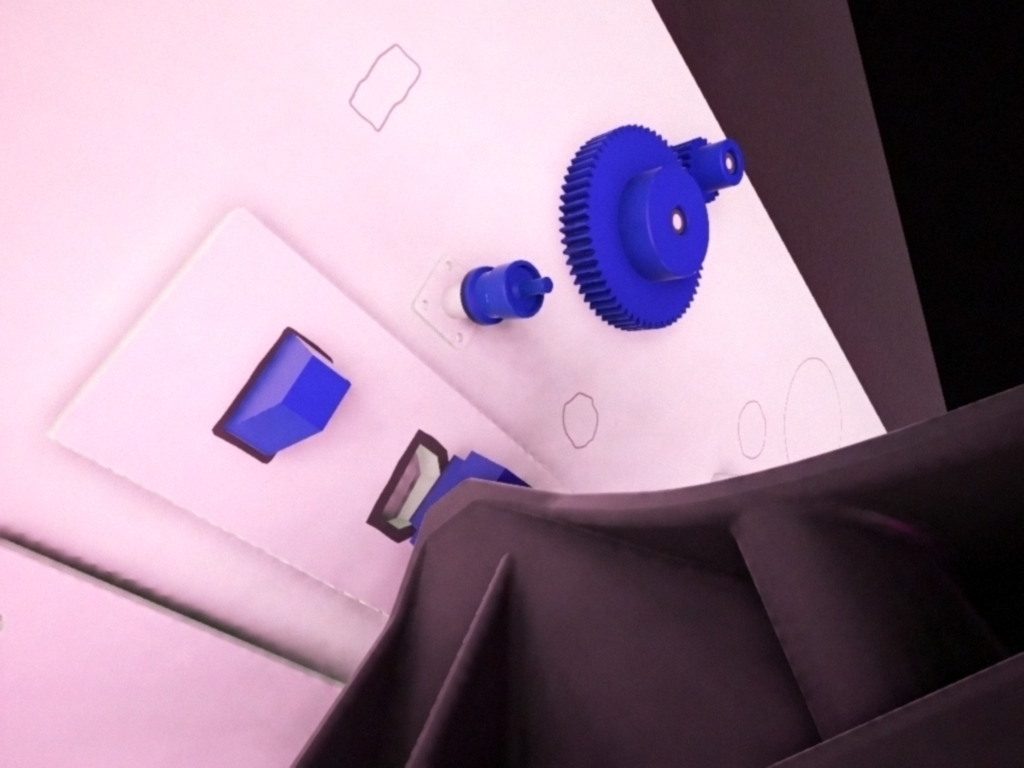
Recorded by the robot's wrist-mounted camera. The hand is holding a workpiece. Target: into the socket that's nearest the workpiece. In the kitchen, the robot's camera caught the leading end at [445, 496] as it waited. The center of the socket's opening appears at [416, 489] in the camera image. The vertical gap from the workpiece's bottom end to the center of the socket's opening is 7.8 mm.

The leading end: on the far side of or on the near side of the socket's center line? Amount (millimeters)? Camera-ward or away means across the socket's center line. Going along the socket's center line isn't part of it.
far side, 2.4 mm

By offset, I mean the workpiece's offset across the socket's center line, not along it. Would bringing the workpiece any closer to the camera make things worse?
No

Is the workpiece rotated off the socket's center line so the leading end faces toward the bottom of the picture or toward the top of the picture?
up

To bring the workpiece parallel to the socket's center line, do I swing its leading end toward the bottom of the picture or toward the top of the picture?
down

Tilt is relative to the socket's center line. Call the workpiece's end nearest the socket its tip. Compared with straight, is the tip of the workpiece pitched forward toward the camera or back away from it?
The tip is pitched back away from the camera.

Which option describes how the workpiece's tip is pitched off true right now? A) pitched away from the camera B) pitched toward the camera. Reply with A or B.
A
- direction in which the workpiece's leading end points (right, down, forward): [-0.43, -0.10, 0.90]
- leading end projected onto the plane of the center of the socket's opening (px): [424, 492]
